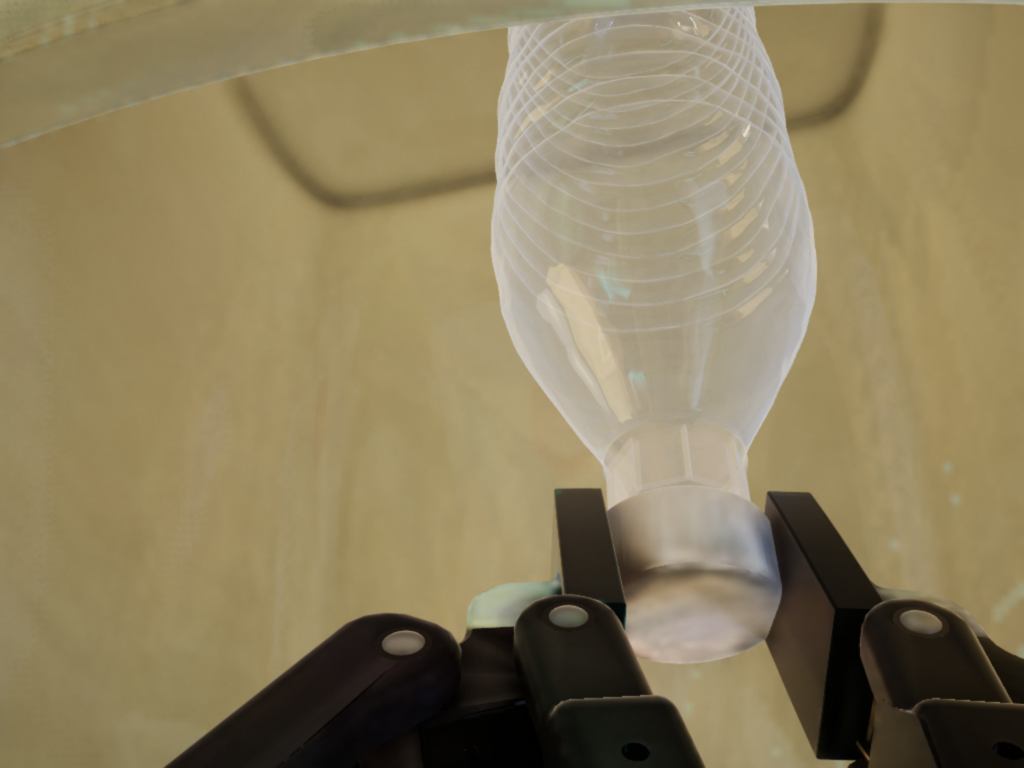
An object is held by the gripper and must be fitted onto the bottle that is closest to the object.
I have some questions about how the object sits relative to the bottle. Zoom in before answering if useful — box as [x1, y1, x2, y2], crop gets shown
[560, 420, 820, 680]
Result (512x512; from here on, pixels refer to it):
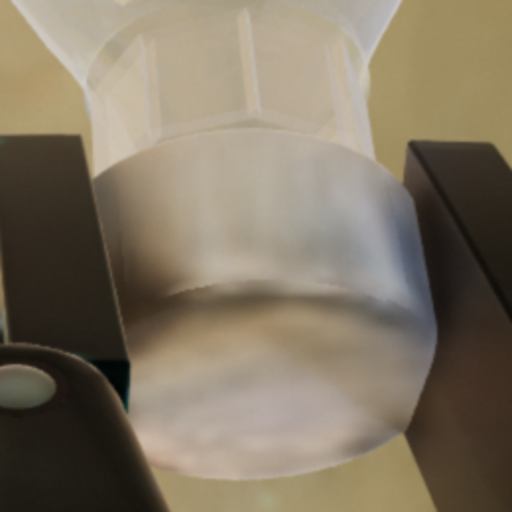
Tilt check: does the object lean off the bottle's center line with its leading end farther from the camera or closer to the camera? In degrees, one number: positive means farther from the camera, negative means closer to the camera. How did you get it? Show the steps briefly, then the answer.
Leading end at (235, 233)
10 mm back along its center line: (248, 343)
If it were straight, that would be at (246, 343)
The difference has a component of 0.1 px closer to the camera
At about 7.29 px/mm, that's 0.1 / 7.29 = 0.0 mm
Its tail end leans asin(0.0 / 10) = 0° that way
So: 0
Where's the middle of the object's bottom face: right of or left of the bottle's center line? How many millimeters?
left, 0.5 mm
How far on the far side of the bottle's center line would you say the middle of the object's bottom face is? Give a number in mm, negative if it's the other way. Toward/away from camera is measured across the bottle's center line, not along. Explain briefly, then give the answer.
Leading end at (235, 233), bottle at (237, 195)
Gap along the axis ≈ 6.7 mm
Pushed straight on, it lands at (228, 163)
Its miss has a component of 32.6 px closer to the camera
Scale that way ≈ 7.42 px/mm
Offset = 32.6 / 7.42 = 4.4 mm
So: -4.4
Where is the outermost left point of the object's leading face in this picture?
(53, 249)
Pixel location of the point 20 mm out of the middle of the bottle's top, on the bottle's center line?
(259, 412)
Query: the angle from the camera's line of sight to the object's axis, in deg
55°
